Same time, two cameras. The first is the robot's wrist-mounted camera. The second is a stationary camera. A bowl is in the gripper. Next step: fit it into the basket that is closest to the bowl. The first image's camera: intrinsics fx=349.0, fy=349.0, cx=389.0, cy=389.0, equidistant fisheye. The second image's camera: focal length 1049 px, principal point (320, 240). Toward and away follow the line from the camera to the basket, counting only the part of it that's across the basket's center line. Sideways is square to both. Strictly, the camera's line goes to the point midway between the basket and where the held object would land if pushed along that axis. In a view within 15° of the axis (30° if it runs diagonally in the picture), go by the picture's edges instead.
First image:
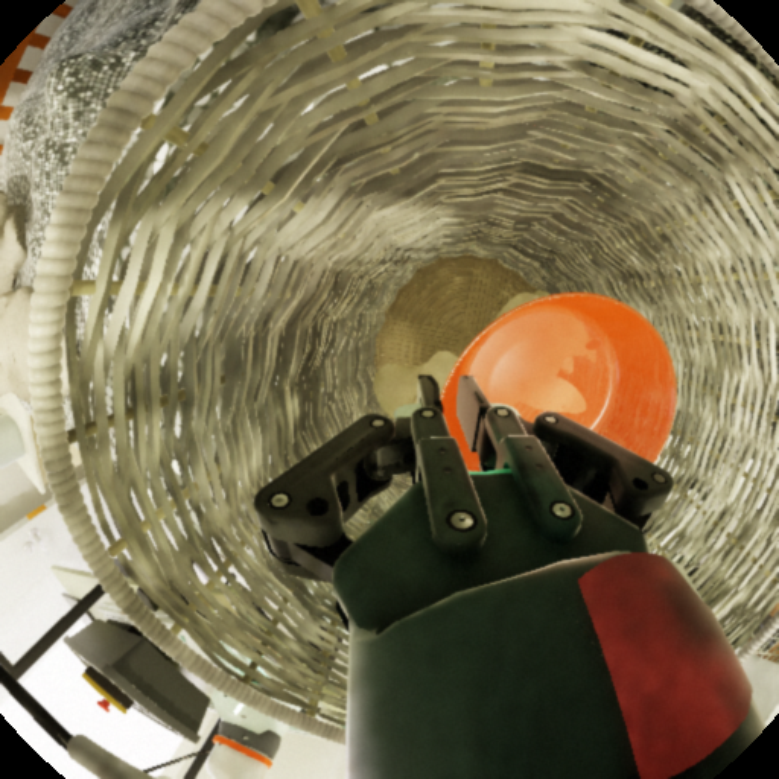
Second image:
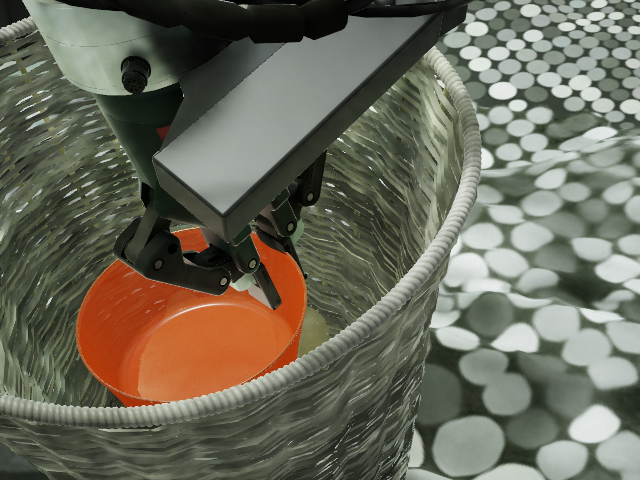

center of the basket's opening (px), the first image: (507, 405)
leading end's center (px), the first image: (541, 389)
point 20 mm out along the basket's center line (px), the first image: (511, 418)
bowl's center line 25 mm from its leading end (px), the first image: (554, 408)
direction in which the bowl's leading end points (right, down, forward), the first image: [0.13, -0.38, 0.92]
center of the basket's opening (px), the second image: (216, 344)
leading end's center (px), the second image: (209, 365)
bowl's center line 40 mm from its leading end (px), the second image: (193, 316)
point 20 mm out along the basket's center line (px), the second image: (213, 320)
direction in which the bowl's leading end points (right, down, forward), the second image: [0.12, 0.71, 0.69]
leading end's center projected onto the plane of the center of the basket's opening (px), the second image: (210, 375)
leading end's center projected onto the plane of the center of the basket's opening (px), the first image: (538, 385)
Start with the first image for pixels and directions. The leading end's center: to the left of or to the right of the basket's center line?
right
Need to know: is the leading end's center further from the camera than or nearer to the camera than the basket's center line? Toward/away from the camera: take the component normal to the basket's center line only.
nearer
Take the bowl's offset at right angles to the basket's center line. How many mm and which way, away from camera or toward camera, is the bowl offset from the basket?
2.1 mm toward the camera.
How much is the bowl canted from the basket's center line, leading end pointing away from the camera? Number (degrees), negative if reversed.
-7
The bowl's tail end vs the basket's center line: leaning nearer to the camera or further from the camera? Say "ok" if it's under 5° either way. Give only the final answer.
further
